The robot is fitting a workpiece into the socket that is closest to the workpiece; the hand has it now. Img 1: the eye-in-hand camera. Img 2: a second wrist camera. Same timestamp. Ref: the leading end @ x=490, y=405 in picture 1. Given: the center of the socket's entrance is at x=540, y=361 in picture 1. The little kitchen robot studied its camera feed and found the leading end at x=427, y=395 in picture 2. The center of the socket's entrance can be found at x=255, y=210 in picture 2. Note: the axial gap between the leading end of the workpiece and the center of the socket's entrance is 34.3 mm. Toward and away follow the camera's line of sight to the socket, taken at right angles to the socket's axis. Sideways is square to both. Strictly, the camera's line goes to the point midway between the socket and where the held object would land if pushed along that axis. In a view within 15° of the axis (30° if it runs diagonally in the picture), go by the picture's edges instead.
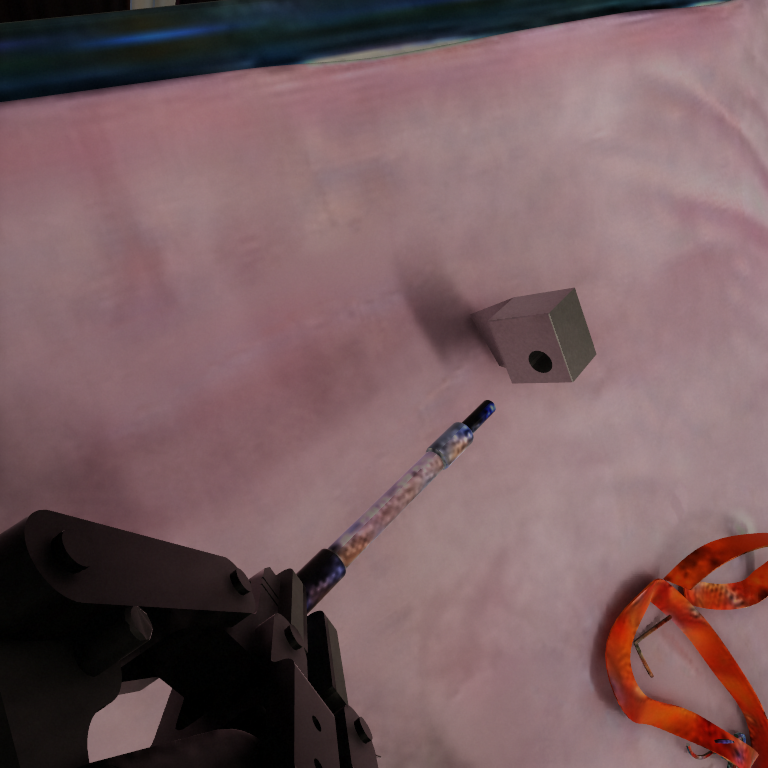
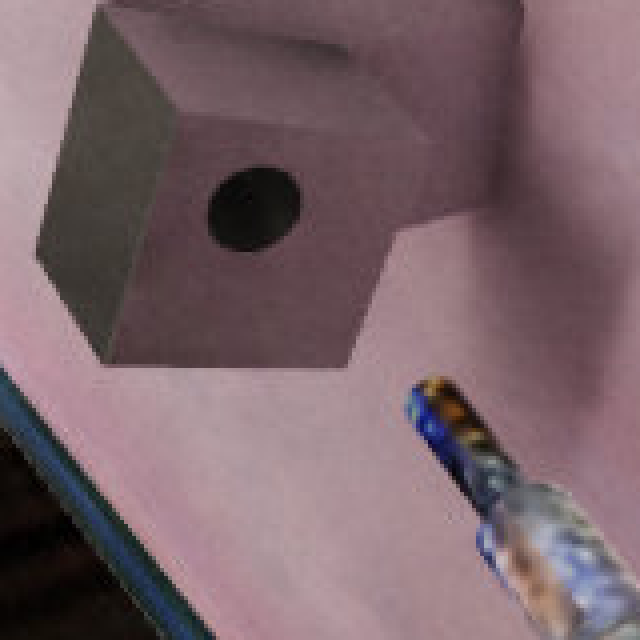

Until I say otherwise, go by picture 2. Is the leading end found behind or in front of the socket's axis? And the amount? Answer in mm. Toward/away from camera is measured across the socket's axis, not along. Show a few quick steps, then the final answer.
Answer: Picture 2: leading end at x=427, y=395, socket at x=255, y=210
Picture 1: leading end at x=490, y=405, socket at x=540, y=361
Let g be the gap along the axis, d the offset away from picture 2's camera, and s the offset to the right in picture 2
s ≈ 2.4 mm
In picture 2 it looks 24.3 mm out along the axis: 0.64 g + 0.77 d - 0.01 s = 24.3
In picture 1 it looks -2.8 mm across the axis (right is positive): -0.98 d + 0.21 s = -2.8
Solving: g = 34.0 mm, d = 3.4 mm
Answer: 3.4 mm behind
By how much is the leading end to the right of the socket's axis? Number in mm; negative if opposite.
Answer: 2.4
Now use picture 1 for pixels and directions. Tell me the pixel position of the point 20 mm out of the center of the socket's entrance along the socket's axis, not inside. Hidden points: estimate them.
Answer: x=517, y=386
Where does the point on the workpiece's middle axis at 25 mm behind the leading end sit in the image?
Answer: x=454, y=440
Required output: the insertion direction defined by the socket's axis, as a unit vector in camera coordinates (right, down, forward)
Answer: [0.63, -0.53, 0.56]
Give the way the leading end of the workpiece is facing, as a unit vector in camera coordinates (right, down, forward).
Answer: [0.64, -0.51, 0.57]
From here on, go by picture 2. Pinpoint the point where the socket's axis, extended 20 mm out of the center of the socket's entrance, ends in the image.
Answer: x=332, y=311
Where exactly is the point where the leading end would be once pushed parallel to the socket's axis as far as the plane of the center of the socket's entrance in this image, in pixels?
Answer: x=287, y=216
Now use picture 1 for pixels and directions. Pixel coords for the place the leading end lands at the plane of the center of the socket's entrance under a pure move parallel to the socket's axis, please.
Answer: x=531, y=361
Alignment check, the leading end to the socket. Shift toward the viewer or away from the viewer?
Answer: toward
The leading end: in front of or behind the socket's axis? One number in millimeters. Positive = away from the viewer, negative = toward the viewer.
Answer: 3.0
